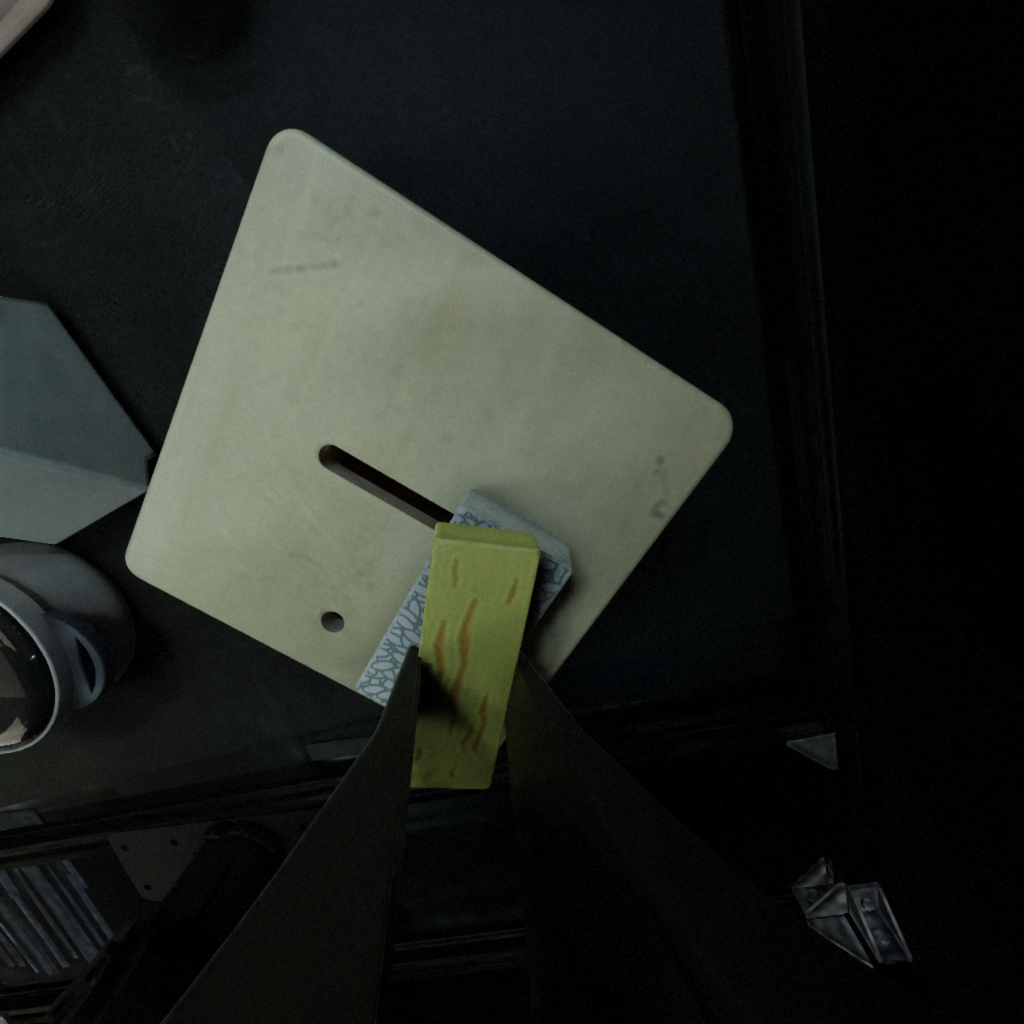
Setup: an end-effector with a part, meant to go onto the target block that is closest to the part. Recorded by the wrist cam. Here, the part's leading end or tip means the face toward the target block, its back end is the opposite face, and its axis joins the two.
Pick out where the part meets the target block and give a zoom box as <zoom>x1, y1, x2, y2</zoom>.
<zoom>330, 460, 750, 880</zoom>
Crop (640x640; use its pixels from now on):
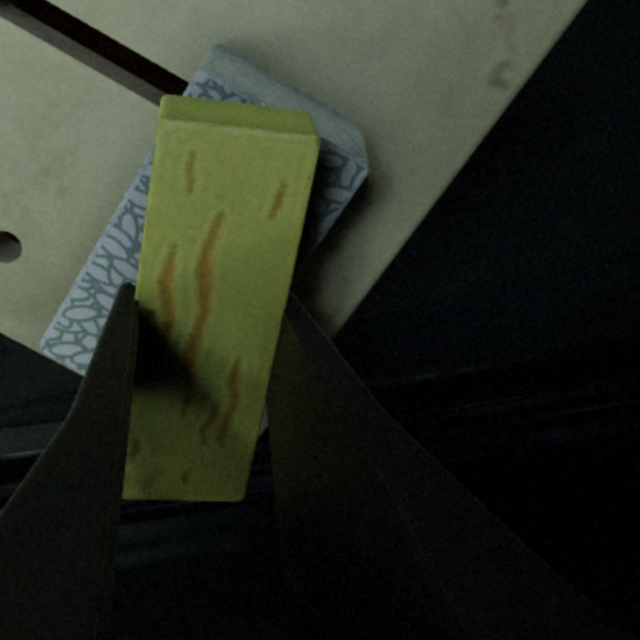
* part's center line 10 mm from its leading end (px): (206, 331)
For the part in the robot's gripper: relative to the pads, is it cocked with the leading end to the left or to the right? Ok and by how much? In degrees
right, 2.6°
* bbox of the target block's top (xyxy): [37, 73, 369, 431]
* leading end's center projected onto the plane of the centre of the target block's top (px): (210, 272)
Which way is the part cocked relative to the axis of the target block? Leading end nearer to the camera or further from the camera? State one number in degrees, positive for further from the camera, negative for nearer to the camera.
-0.5
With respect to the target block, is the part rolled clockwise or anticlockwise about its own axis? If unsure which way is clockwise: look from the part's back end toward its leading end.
anticlockwise
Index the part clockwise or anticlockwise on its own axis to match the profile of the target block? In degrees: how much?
clockwise, 20.5°
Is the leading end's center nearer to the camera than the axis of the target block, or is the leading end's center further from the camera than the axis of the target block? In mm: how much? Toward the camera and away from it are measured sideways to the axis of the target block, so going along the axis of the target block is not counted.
further, 0.1 mm
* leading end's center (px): (205, 293)
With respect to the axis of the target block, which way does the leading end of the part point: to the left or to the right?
left
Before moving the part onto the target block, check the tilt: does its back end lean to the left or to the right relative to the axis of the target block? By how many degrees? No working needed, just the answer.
right, 10.3°
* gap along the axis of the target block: 6.8 mm
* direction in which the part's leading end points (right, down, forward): [-0.12, -0.33, 0.94]
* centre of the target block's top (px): (193, 267)
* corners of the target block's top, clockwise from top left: (199, 73), (369, 170), (188, 431), (37, 353)
